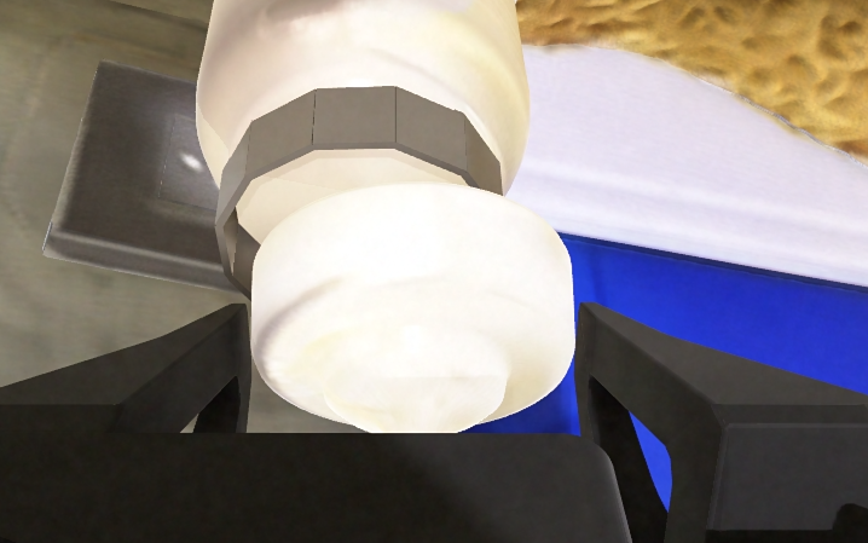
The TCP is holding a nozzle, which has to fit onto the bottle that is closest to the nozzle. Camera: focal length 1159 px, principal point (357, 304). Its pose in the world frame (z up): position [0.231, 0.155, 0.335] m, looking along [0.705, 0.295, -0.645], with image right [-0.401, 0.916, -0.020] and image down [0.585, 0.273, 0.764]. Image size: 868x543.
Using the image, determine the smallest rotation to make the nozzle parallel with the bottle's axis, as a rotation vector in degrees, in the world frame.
[5, -10, 0]
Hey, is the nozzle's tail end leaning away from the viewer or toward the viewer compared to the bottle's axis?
away
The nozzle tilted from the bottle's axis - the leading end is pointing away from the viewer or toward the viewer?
toward
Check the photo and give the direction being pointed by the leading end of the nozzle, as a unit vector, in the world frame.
[-0.18, -0.09, -0.98]
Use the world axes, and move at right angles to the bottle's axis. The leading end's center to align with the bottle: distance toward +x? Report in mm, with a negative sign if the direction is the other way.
3
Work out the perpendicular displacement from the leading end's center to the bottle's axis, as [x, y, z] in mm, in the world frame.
[3.5, -8.1, 0.0]
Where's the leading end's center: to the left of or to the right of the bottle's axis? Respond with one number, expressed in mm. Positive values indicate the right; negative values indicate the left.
9
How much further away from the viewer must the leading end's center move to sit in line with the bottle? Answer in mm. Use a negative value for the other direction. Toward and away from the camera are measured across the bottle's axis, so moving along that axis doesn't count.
0
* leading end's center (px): (412, 275)
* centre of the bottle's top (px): (360, 250)
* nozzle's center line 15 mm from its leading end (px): (413, 354)
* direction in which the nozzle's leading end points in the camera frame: [0.01, -0.88, 0.48]
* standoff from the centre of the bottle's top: 6 mm
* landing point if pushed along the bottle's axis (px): (411, 251)
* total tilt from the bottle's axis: 11°
